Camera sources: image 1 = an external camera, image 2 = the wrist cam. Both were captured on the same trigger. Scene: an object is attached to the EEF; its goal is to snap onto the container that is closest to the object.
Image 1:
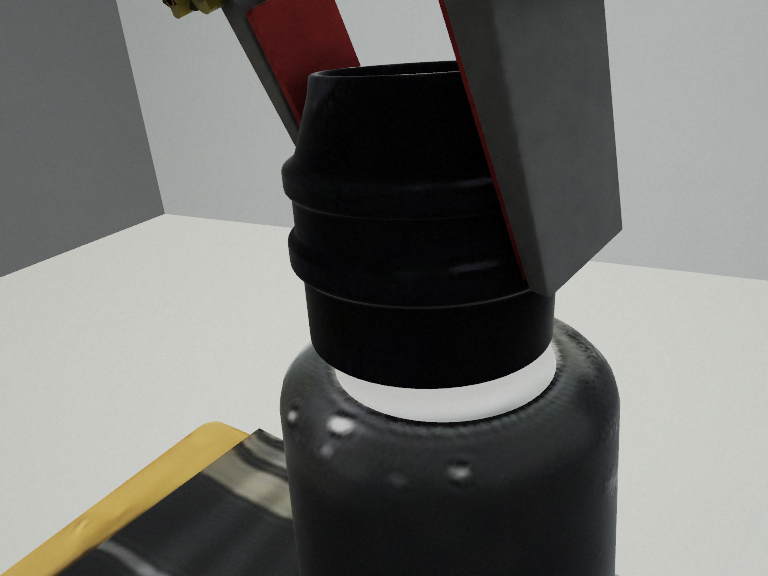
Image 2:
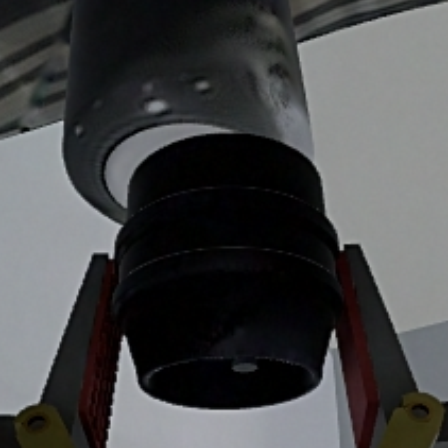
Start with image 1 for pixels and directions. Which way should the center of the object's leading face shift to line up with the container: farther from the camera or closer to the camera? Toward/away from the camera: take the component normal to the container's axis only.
Closer
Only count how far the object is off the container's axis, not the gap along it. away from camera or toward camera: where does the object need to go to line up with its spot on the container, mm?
toward camera, 12.0 mm
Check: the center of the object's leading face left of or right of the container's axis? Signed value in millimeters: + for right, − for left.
-2.6
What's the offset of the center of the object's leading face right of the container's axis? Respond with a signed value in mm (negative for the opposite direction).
-2.6
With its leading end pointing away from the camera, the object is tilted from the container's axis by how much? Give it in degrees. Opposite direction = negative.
-1
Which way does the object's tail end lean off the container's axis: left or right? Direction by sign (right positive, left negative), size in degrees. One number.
1
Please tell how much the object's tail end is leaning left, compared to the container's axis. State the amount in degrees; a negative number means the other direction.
-1
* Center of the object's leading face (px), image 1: [429, 325]
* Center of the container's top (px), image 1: [441, 354]
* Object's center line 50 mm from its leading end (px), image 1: [423, 120]
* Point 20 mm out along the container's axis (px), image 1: [438, 275]
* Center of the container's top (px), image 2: [188, 180]
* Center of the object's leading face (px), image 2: [225, 194]
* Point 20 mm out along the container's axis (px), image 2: [186, 237]
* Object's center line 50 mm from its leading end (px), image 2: [229, 347]
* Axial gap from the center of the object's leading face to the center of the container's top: 1.3 mm
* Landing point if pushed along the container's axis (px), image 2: [225, 190]
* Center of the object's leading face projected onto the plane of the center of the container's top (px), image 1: [430, 329]
